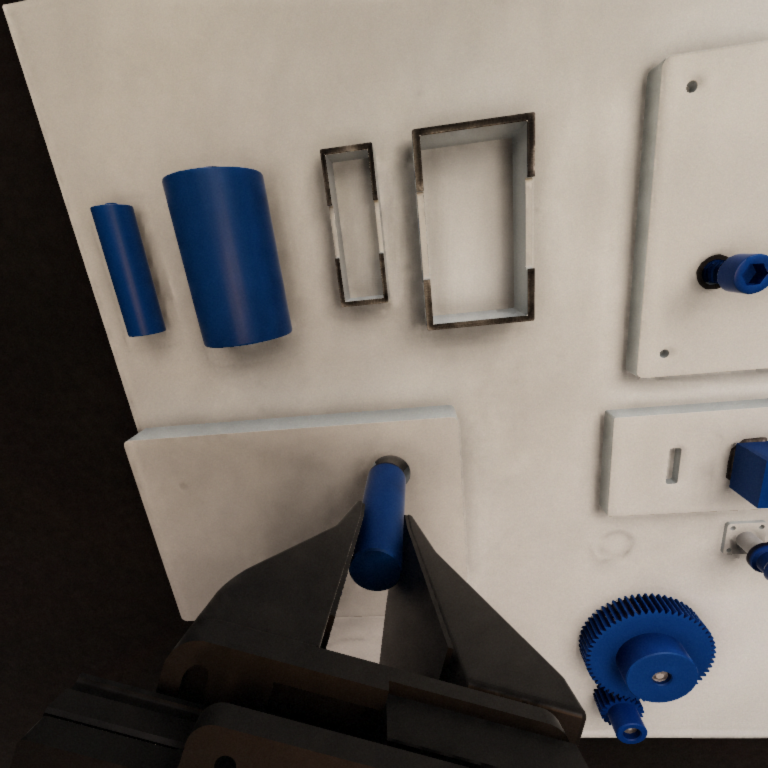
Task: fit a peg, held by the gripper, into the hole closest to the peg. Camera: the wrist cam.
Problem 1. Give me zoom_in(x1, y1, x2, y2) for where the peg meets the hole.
zoom_in(300, 390, 520, 610)
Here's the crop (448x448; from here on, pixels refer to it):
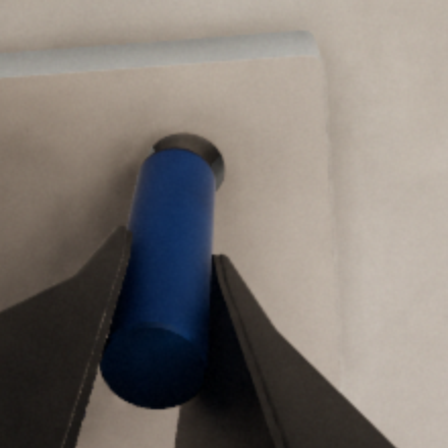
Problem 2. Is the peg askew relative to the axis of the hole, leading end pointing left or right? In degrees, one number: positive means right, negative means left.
0
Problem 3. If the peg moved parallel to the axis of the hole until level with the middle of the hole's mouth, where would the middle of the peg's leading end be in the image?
(179, 152)
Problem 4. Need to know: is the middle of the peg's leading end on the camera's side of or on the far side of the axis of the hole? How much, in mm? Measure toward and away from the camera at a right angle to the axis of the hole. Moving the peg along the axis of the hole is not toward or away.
4 mm to the camera's side
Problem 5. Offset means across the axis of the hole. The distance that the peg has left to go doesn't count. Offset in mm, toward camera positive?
4 mm
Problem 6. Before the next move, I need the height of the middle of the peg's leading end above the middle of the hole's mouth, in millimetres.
11
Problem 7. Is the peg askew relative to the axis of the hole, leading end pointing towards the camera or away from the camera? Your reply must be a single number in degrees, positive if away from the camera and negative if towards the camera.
-1
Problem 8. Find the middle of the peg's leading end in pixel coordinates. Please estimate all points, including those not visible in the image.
(176, 180)
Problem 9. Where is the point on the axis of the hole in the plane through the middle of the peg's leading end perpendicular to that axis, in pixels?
(181, 198)
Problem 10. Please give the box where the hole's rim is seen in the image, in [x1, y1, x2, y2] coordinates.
[144, 134, 224, 204]
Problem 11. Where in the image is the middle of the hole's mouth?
(184, 169)
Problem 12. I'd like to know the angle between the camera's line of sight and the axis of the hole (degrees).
31
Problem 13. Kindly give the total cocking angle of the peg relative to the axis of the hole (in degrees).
1
